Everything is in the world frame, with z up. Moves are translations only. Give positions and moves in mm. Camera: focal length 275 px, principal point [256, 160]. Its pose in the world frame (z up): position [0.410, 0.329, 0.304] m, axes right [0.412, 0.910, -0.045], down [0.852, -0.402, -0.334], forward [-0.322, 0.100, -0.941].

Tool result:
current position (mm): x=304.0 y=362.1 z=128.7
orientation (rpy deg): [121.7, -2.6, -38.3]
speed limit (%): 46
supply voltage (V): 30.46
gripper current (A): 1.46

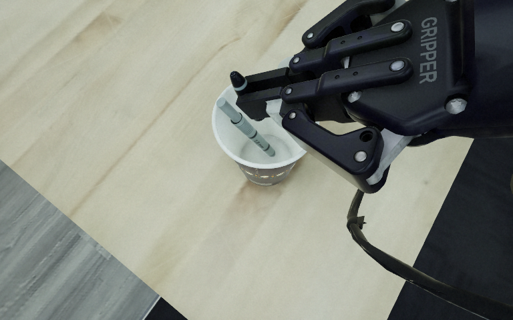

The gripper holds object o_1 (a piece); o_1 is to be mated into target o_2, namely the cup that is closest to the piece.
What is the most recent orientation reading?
[121.7, -2.6, -38.3]
